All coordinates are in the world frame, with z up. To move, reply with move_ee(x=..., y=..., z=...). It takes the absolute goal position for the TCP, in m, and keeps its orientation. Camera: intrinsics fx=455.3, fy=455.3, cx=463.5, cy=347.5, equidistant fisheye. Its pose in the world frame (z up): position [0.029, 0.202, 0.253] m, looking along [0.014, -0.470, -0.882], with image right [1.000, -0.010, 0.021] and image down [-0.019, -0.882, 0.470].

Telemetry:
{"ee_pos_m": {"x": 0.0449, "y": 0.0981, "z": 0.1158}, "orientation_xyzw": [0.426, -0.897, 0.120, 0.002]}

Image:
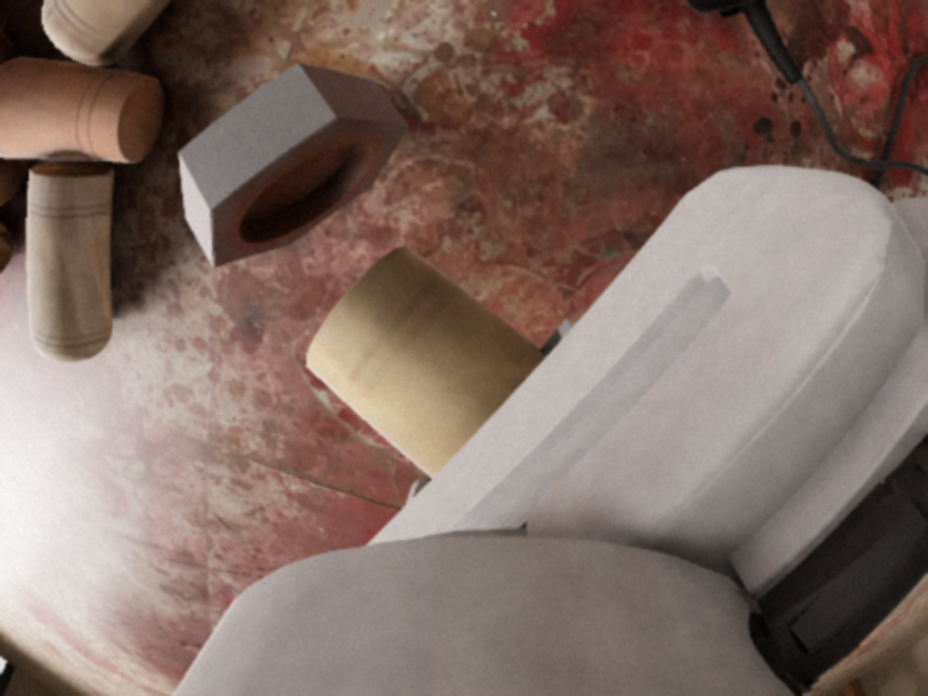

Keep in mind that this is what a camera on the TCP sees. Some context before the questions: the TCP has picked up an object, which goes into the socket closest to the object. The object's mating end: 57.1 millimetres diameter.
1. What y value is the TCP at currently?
0.0981
